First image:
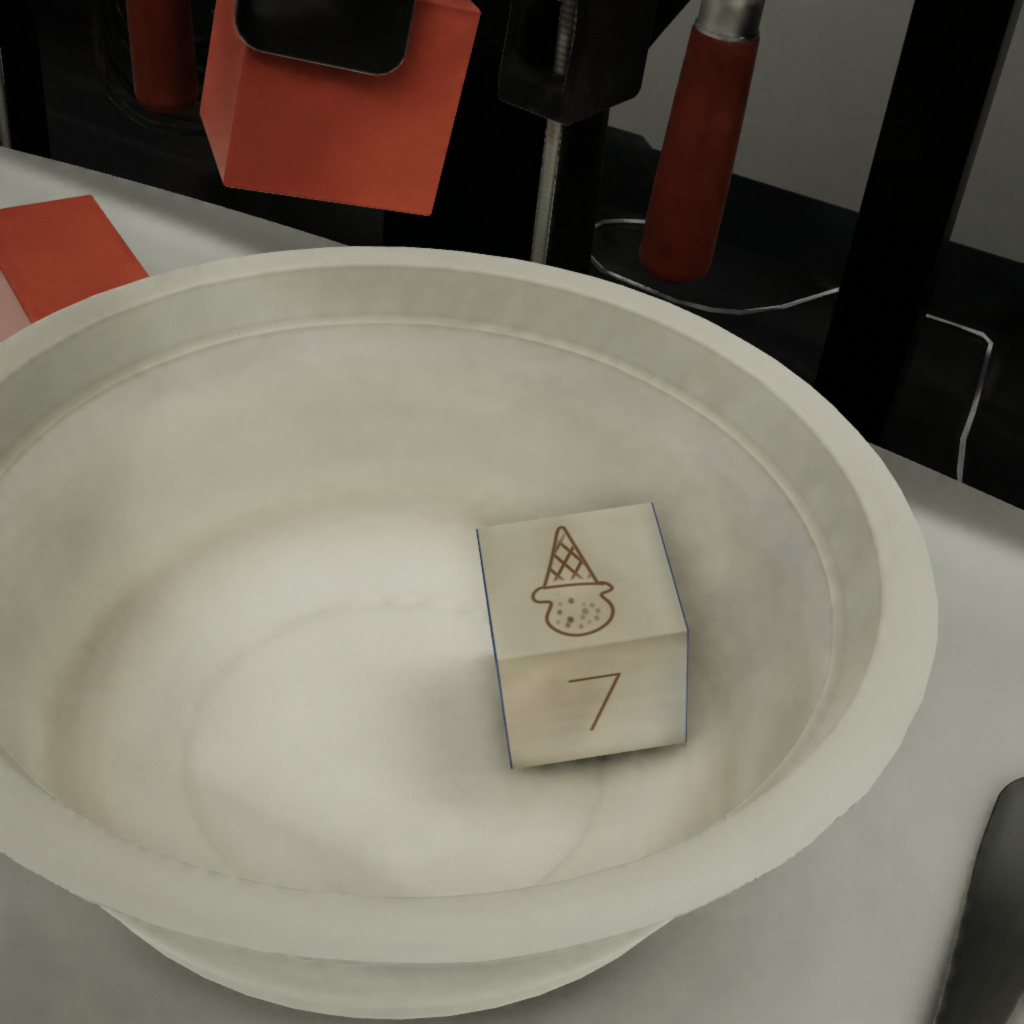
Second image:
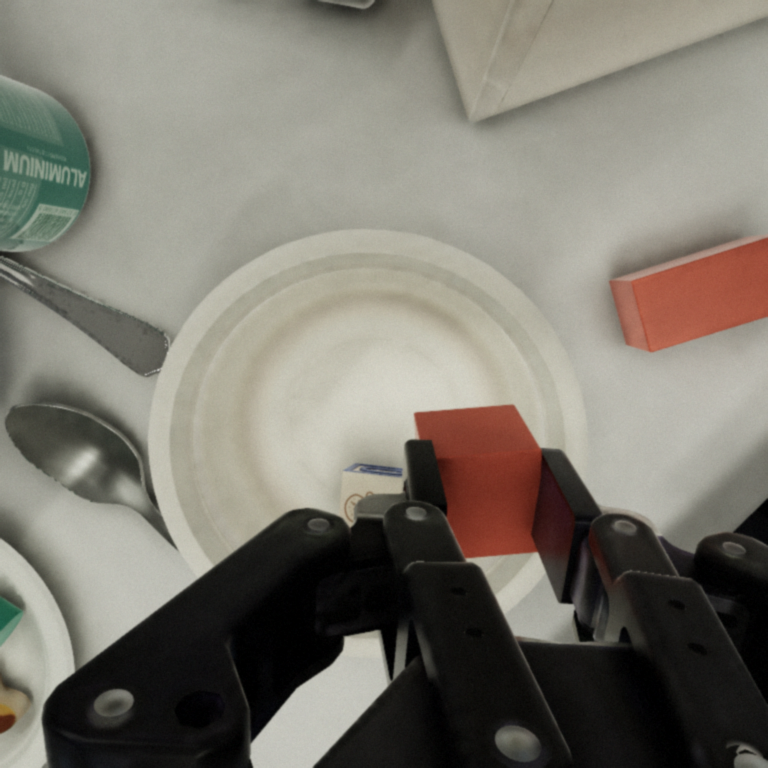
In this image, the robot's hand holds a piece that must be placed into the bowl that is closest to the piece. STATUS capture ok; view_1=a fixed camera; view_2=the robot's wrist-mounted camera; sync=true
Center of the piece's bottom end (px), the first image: [311, 164]
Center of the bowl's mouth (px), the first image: [408, 497]
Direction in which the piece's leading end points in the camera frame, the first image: [-0.26, 0.82, 0.50]
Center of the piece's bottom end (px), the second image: [465, 454]
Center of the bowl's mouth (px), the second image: [365, 454]
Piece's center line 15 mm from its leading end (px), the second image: [474, 479]
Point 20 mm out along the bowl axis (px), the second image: [361, 471]
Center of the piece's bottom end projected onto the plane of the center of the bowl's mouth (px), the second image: [456, 425]
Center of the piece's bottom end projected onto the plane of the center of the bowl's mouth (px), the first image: [313, 381]

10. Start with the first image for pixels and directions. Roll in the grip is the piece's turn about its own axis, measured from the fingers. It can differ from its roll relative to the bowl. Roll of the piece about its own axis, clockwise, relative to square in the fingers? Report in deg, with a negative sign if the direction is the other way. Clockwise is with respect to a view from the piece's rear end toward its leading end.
-8

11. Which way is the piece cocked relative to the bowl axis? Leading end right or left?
Left

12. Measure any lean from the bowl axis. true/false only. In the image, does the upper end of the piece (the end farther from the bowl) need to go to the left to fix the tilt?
true

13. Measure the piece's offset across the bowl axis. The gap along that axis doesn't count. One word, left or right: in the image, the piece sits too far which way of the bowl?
left

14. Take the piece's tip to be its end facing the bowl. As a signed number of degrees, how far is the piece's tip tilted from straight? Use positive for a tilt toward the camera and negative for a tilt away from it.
+7°

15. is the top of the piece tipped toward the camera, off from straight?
no

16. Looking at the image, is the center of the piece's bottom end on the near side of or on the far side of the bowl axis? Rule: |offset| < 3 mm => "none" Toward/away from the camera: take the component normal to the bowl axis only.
Far side

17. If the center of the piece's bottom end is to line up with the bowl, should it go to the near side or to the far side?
Near side
